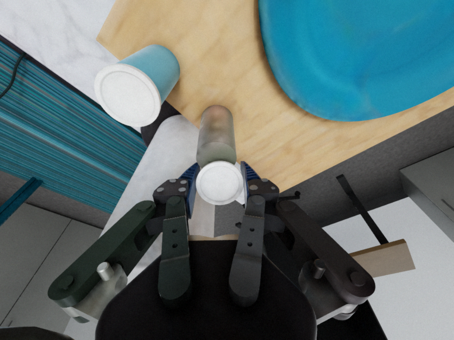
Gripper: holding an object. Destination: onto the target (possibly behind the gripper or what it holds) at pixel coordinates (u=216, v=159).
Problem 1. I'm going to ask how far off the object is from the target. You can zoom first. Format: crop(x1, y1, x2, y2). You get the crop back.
crop(160, 140, 270, 250)
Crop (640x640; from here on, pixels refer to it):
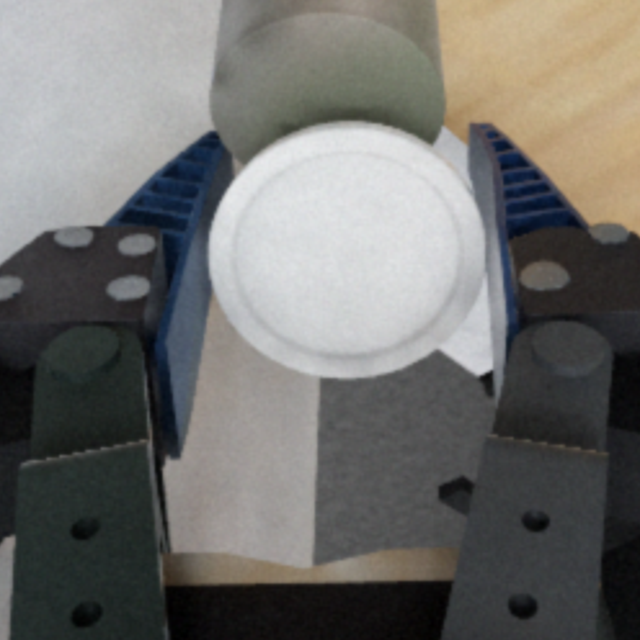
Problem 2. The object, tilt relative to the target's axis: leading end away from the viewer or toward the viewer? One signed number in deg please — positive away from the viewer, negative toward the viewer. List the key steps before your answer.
If it were straight, the object would be seen about 47° from end-on
It's seen about 26° from end-on
Its rear end leans 47 - 26 = 21° toward the viewer, so its leading end points away from the viewer
Final answer: 21
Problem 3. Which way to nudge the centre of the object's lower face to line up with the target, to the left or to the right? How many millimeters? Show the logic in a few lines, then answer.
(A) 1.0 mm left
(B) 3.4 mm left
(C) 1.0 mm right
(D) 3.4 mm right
Leading end at [349, 247], target at [328, 111]
Gap along the axis ≈ 20.8 mm
Pushed straight on, it lands at [348, 157]
Its miss has a component of 20.1 px to the right
Scale that way ≈ 6.0 px/mm
Offset = 20.1 / 6.0 = 3.4 mm
Final answer: B
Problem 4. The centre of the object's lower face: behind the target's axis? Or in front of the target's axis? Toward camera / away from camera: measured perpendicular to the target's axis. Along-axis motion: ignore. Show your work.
Leading end at [349, 247], target at [328, 111]
Gap along the axis ≈ 20.8 mm
Pushed straight on, it lands at [348, 157]
Its miss has a component of 45.4 px away from the viewer
Scale that way ≈ 4.49 px/mm
Offset = 45.4 / 4.49 = 10.1 mm
Final answer: Behind
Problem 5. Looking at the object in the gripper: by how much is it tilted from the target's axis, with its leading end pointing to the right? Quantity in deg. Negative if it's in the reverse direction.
2
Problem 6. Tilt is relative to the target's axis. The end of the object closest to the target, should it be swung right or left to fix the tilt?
It should be swung left.
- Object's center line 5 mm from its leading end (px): [348, 261]
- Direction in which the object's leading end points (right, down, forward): [-0.02, -0.37, 0.93]
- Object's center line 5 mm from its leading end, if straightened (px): [349, 271]
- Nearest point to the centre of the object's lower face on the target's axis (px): [327, 201]
